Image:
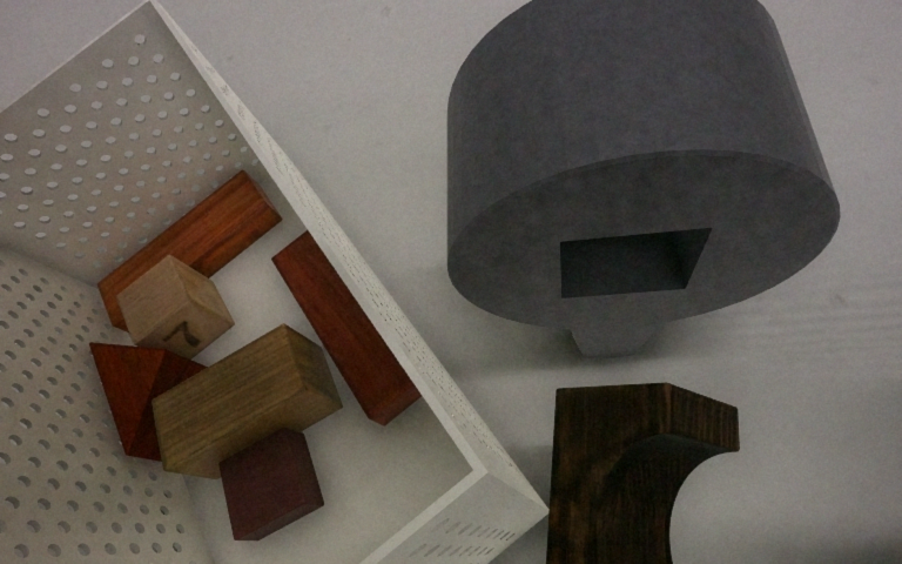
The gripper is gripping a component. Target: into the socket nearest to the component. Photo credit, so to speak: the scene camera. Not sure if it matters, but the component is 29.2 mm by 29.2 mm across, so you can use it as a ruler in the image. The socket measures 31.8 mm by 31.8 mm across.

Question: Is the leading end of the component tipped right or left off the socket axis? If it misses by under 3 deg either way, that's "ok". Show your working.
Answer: Leading end at (645, 397)
30 mm back along its center line: (644, 537)
If it were straight, that would be at (666, 539)
The difference has a component of 22.4 px left
At about 4.96 px/mm, that's 22.4 / 4.96 = 4.5 mm
Its rear end leans asin(4.5 / 30) = 9° that way, so its leading end points right
Answer: right
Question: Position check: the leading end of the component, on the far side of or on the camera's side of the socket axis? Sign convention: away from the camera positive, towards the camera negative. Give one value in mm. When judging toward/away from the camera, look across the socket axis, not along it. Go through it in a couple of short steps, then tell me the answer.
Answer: Leading end at (645, 397), socket at (627, 267)
Gap along the axis ≈ 29.3 mm
Pushed straight in, it lands at (627, 282)
Its miss has a component of 15.2 px away from the camera
Scale that way ≈ 1.68 px/mm
Offset = 15.2 / 1.68 = 9.0 mm
Answer: 9.0
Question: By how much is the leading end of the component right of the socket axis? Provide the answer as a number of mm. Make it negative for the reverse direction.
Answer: -0.6
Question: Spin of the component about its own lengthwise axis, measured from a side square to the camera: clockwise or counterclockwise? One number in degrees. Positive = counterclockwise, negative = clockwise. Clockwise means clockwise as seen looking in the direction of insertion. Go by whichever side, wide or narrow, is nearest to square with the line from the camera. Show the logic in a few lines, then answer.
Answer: Across its leading end, its midline runs from (593, 398) to (706, 395)
Square to the camera, that would run from (580, 392) to (714, 401)
So it's rolled about 33° counterclockwise
Answer: 33
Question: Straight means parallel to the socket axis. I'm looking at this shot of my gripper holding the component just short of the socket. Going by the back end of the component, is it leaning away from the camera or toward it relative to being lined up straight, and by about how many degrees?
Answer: Away from the camera, 3°
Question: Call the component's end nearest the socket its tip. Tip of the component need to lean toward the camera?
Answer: No
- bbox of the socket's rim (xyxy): [559, 227, 712, 298]
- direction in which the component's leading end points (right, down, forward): [0.12, -0.94, 0.33]
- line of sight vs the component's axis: 81 deg
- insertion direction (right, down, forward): [0.00, -0.90, 0.43]
